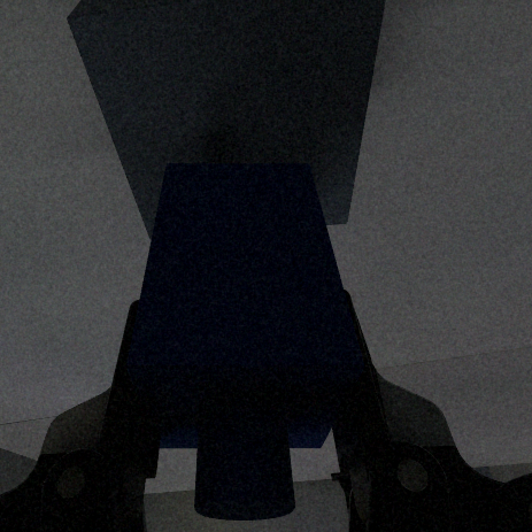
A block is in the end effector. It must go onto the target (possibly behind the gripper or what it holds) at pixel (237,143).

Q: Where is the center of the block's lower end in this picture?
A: (236, 219)
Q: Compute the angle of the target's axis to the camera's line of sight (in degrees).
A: 31 degrees
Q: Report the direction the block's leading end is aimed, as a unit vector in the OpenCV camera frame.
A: [0.00, -0.74, 0.67]
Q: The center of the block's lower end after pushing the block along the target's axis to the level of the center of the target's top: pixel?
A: (235, 175)
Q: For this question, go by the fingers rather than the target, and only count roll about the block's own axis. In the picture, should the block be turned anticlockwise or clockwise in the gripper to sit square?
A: anticlockwise
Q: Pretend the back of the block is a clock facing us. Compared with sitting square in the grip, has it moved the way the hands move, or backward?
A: It has moved the way the hands move, 5°.
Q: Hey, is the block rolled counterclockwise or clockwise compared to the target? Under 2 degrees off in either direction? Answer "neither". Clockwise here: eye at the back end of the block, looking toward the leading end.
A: clockwise
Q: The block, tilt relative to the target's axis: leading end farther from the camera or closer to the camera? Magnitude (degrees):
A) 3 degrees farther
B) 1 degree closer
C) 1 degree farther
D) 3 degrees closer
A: A
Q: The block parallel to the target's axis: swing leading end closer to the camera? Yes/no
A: yes
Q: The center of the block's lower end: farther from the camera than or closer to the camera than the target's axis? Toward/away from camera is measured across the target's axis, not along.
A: farther
